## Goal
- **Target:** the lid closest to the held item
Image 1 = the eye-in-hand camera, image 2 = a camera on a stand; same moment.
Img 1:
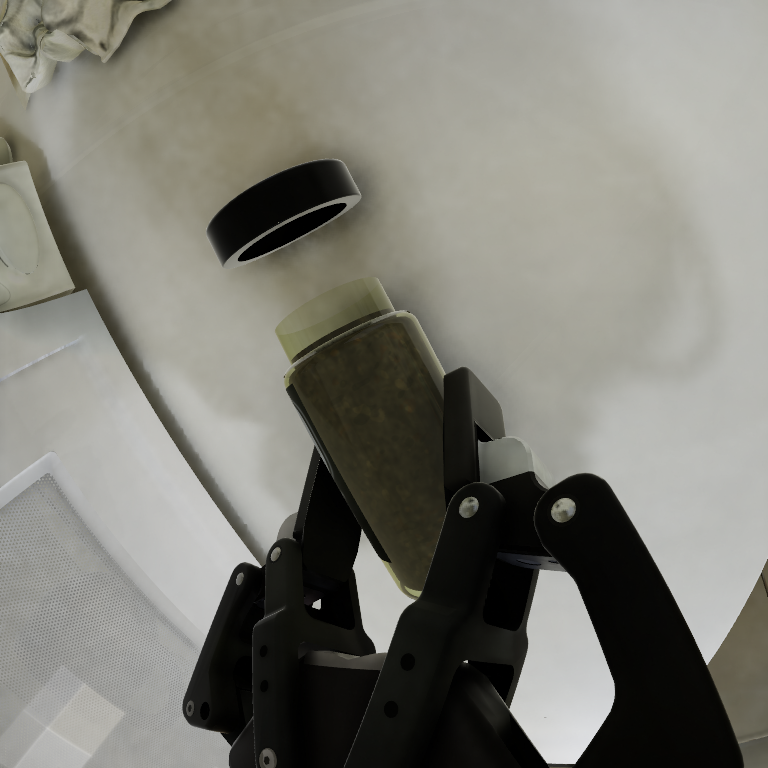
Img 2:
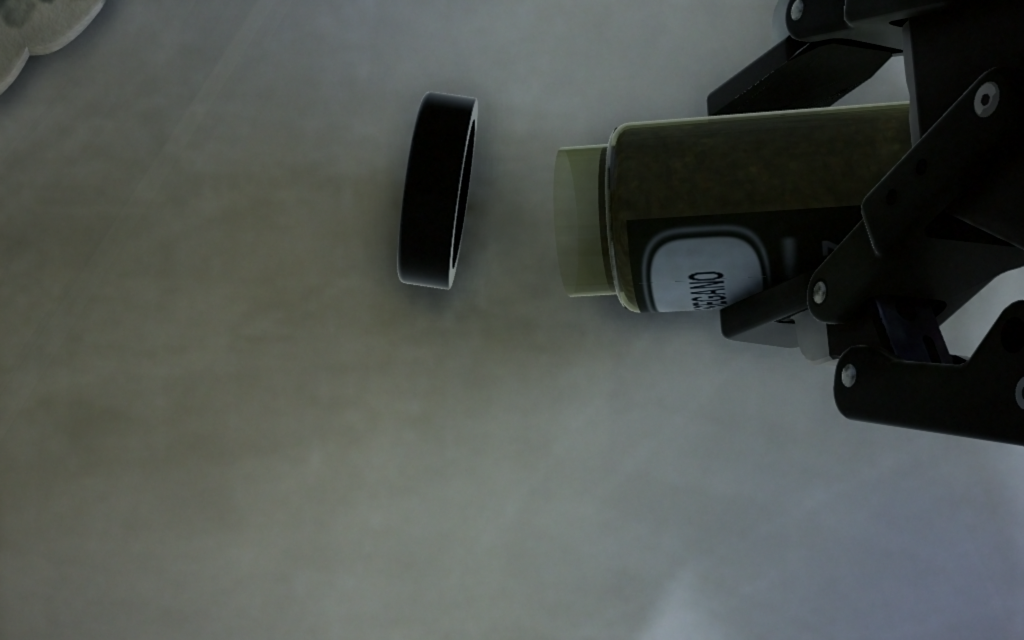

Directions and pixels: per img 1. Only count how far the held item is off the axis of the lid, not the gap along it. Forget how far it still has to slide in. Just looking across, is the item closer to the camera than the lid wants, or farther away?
farther away
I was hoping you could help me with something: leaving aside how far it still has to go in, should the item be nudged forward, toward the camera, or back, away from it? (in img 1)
forward
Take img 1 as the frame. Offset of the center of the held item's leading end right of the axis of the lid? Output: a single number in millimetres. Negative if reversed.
-0.9
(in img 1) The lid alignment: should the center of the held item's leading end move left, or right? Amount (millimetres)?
Right, 0.9 mm
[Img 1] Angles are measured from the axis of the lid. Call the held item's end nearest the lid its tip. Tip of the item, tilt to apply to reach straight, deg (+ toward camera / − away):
15.5°
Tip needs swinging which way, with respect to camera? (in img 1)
Toward the camera.
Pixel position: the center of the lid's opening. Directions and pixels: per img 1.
[292, 232]
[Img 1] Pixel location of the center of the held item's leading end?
[327, 306]
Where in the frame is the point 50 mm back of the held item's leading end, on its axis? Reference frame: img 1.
[404, 455]
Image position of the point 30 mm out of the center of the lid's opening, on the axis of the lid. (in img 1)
[338, 322]
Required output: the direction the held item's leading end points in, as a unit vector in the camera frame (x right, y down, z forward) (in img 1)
[-0.46, -0.89, -0.03]
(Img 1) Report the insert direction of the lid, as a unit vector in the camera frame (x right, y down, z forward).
[-0.44, -0.85, -0.29]
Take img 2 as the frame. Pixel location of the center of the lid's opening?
[463, 194]
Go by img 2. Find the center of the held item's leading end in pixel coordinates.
[566, 222]
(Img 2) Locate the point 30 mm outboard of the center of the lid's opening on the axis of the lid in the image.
[592, 213]
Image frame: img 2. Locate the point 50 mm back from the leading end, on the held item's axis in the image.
[785, 208]
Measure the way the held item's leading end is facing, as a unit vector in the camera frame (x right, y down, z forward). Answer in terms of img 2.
[-0.98, 0.05, 0.20]
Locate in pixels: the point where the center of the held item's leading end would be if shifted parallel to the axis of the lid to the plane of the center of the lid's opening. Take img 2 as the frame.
[462, 207]
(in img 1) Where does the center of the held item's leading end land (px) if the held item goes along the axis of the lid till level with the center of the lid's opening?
[290, 235]
